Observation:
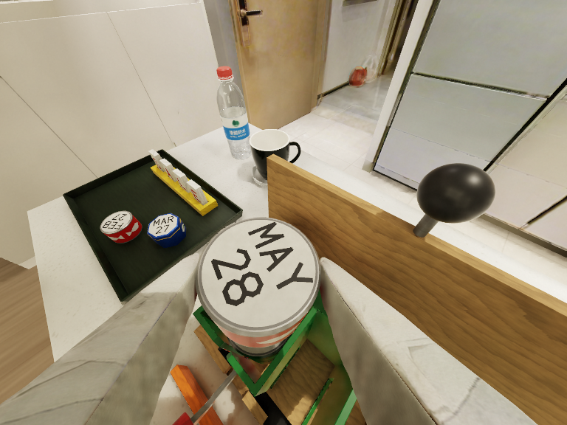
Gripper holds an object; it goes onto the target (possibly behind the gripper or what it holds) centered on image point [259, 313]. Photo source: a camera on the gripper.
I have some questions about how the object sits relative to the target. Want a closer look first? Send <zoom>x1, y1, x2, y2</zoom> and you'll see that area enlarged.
<zoom>190, 220, 350, 380</zoom>
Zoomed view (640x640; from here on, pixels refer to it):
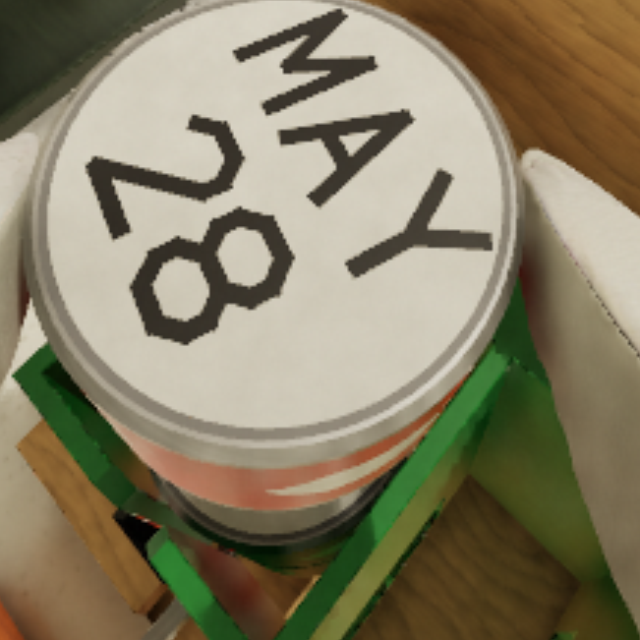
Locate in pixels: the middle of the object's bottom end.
(283,286)
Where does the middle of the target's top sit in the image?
(279,376)
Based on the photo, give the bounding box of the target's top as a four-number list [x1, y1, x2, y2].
[136, 238, 420, 549]
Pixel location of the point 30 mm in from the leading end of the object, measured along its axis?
(282,198)
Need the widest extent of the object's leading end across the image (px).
398 px
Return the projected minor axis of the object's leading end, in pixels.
374 px
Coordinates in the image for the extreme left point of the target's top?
(138,377)
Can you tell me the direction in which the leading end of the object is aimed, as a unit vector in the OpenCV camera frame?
[-0.08, 0.64, 0.76]
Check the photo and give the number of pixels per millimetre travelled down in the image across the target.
5.8
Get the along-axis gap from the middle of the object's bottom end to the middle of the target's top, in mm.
47 mm
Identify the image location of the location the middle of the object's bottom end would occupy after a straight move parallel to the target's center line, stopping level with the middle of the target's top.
(312,370)
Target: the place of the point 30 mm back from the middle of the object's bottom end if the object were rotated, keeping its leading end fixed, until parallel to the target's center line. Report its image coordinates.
(253,197)
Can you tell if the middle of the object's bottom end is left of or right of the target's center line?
Right
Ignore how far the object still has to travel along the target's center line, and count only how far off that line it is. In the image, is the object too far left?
No
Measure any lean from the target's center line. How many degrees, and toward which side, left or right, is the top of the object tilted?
6 degrees, right
